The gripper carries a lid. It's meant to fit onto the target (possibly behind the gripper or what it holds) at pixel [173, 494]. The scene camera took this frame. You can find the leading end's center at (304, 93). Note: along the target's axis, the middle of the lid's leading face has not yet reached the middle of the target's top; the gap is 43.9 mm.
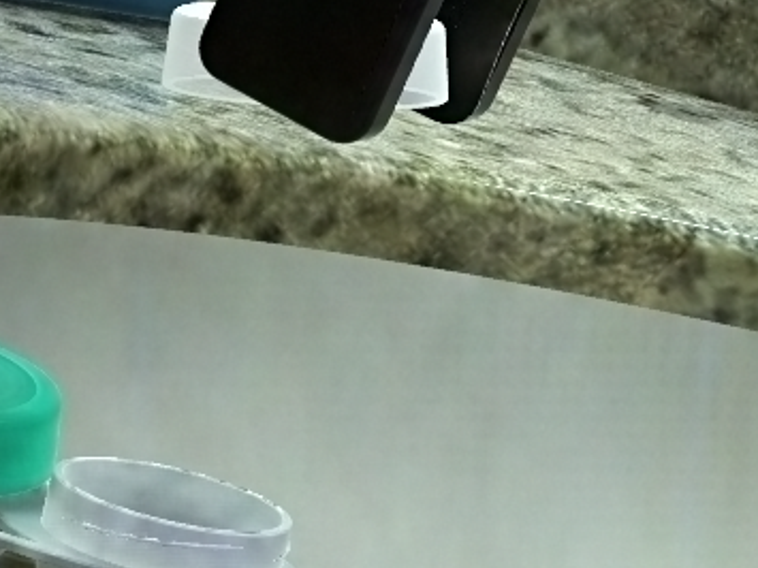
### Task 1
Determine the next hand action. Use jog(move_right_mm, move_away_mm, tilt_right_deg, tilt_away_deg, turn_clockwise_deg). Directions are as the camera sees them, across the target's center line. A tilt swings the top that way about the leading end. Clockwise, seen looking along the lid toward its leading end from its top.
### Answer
jog(-4.0, -16.5, 10, -4, 0)

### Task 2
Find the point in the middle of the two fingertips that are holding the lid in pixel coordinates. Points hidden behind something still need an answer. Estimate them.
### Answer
(340, 100)

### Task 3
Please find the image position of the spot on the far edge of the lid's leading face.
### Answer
(309, 79)

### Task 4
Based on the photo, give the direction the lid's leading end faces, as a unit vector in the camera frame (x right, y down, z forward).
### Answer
[-0.06, 0.98, 0.17]

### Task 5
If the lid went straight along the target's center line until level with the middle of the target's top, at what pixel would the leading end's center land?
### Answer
(216, 470)

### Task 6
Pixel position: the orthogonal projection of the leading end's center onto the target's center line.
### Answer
(263, 109)

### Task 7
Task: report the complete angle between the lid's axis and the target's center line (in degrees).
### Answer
11
